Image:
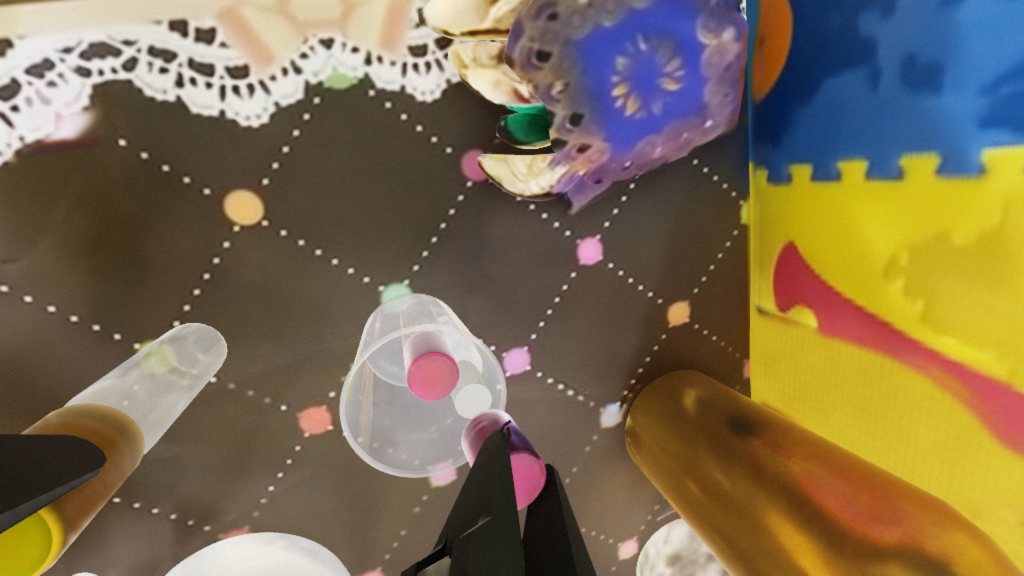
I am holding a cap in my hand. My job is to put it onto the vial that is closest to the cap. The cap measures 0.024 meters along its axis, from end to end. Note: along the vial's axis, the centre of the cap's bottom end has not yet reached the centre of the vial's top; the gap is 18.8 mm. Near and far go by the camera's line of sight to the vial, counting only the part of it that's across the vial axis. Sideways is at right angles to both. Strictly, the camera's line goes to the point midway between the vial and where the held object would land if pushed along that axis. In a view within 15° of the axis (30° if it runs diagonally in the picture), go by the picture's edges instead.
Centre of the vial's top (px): (473, 401)
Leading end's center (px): (489, 436)
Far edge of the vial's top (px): (480, 416)
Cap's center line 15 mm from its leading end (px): (505, 463)
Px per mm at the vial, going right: 3.1
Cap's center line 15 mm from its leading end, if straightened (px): (502, 466)
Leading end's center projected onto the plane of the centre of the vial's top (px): (476, 406)
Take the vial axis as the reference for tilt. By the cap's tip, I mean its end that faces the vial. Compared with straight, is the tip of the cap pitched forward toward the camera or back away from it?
The tip is pitched back away from the camera.
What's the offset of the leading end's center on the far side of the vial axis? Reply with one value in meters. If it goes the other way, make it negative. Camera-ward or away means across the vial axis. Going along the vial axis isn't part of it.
0.002
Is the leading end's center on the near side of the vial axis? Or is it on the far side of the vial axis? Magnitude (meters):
Far side, 0.002 m
